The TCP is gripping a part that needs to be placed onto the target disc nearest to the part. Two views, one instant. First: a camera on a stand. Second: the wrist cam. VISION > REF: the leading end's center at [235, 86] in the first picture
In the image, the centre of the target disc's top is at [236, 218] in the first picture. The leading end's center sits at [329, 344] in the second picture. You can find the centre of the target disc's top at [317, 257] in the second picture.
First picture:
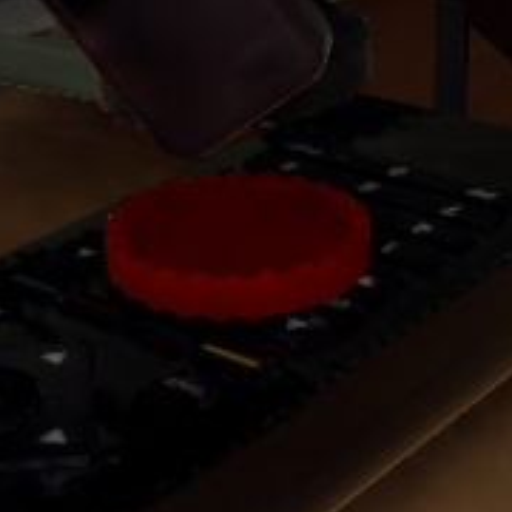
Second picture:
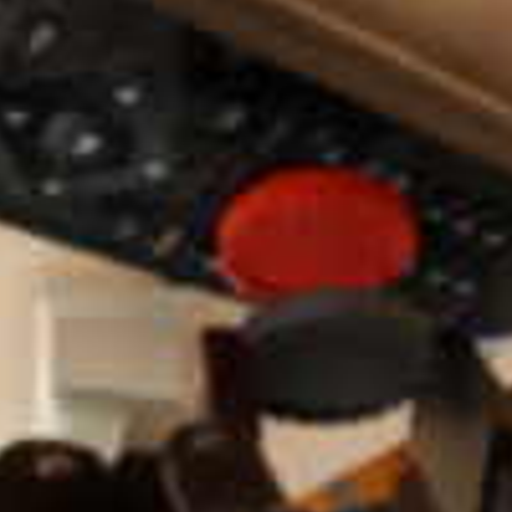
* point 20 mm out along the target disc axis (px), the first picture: [232, 64]
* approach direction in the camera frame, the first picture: [0.02, 0.90, 0.43]
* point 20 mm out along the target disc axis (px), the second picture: [329, 359]
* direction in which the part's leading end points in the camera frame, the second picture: [0.01, -0.84, 0.55]
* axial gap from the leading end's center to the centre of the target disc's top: 17.2 mm
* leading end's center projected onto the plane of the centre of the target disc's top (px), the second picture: [319, 257]
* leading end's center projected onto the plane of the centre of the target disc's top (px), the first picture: [238, 217]

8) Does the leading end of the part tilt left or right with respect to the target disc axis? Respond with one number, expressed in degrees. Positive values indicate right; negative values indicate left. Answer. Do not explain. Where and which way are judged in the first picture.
4

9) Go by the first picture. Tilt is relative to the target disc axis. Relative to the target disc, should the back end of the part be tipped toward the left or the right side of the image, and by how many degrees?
Toward the right side, 4 degrees
